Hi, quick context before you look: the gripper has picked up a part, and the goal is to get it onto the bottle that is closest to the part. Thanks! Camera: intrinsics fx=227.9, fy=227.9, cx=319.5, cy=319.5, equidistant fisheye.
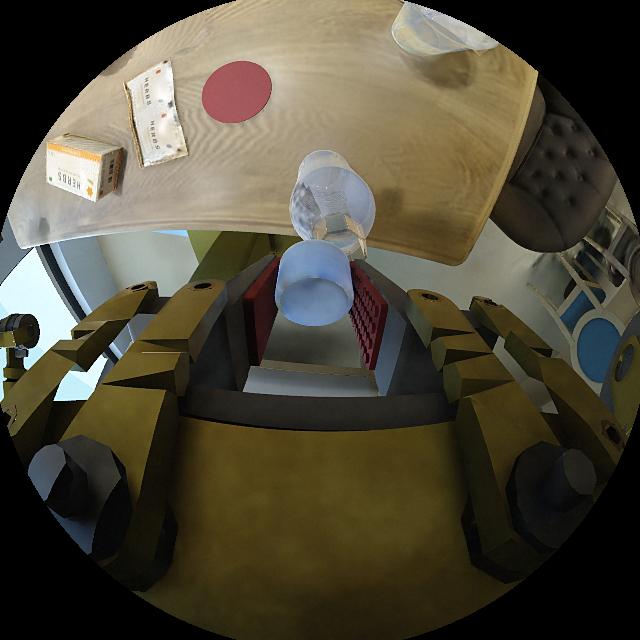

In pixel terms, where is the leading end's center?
(314, 268)
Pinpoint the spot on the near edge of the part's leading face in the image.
(310, 238)
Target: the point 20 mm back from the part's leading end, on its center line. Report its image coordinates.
(314, 299)
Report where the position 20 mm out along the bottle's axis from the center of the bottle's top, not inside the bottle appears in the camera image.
(346, 277)
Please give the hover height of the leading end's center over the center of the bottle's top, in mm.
10.2 mm
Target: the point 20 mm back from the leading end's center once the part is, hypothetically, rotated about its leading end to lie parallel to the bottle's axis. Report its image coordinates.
(314, 297)
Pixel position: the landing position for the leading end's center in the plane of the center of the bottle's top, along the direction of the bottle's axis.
(314, 256)
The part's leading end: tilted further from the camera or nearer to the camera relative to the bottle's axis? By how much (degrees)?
nearer, 3 degrees
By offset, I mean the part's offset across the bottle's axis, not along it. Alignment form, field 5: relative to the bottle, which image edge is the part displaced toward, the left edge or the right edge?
Left edge
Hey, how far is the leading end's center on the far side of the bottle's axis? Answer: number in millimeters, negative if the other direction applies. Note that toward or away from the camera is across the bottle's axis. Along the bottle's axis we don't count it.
+0.8
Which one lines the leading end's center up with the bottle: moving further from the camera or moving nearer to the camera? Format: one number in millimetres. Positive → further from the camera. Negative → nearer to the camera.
-0.8
